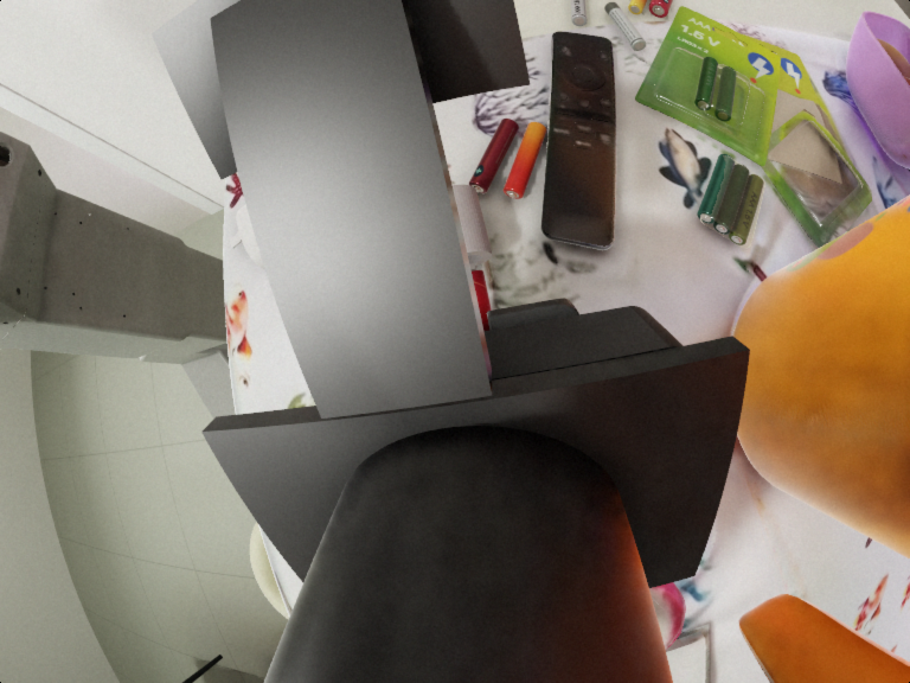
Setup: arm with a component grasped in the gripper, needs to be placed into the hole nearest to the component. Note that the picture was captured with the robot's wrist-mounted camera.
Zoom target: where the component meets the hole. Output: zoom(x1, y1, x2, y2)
zoom(390, 220, 510, 340)
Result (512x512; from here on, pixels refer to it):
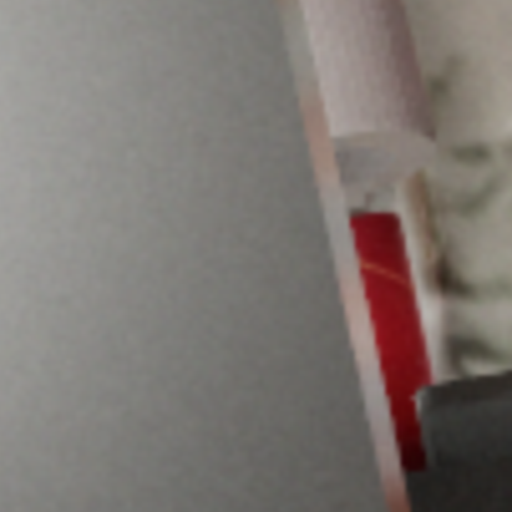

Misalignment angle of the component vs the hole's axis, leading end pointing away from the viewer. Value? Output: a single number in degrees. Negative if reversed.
-9

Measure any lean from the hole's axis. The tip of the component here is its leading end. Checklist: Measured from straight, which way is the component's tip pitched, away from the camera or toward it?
The tip is pitched 9° toward the camera.

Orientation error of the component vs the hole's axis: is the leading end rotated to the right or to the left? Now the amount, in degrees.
Right, 1 deg

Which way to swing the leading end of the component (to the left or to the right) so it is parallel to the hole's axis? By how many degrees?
Left, 1 deg

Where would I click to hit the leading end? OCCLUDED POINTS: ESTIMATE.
(347, 210)

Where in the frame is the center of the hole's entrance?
(338, 169)

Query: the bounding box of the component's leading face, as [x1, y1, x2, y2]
[299, 199, 396, 222]

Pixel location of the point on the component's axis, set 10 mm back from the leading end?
(368, 309)

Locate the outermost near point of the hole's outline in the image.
(334, 151)

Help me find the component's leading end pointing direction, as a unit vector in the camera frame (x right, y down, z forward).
[-0.20, -0.98, -0.05]

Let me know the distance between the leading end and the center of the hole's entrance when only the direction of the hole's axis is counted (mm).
4.6 mm

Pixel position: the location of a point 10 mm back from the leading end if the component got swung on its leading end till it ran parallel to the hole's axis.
(369, 306)

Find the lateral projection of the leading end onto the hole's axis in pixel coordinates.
(348, 212)
